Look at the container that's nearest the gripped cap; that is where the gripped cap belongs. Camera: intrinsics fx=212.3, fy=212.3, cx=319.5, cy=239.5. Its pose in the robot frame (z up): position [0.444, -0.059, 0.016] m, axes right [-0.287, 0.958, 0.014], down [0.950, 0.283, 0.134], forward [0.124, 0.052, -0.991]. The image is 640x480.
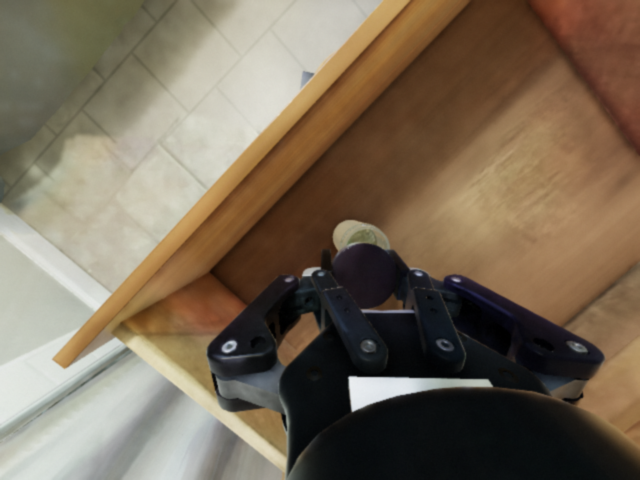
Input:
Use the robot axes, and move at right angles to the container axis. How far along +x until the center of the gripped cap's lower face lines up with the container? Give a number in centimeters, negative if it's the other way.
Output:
-1.42

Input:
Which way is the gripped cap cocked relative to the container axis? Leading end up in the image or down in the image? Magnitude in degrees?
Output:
5 deg down

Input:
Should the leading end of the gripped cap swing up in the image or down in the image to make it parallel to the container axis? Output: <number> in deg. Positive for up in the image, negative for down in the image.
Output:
+5

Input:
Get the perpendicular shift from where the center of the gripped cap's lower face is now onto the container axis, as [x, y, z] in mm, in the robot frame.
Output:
[-14.2, 5.7, 0.0]

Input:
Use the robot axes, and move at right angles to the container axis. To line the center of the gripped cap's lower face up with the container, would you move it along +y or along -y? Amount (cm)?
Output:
0.57 cm +y

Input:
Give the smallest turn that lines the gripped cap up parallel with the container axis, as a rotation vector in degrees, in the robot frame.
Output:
[-3, 4, 0]

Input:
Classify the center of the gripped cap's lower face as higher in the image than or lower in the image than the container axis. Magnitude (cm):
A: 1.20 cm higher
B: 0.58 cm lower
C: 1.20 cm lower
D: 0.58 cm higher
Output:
C

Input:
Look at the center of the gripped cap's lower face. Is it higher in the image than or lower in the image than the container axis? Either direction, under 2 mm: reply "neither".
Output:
lower

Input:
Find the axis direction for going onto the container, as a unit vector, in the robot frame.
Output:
[0.00, 0.00, -1.00]
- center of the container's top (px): (366,250)
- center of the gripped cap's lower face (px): (360,272)
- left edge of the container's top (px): (343,250)
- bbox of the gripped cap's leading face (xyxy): [329, 241, 391, 303]
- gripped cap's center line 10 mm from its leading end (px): (363,276)
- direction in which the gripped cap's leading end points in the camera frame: [0.01, -0.05, 1.00]

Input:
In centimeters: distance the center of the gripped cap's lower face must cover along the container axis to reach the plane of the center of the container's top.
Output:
Hard to tell from this far: probably 1.70 to 3.50 cm. A closer look would settle it.
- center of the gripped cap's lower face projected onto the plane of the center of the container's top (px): (354,264)
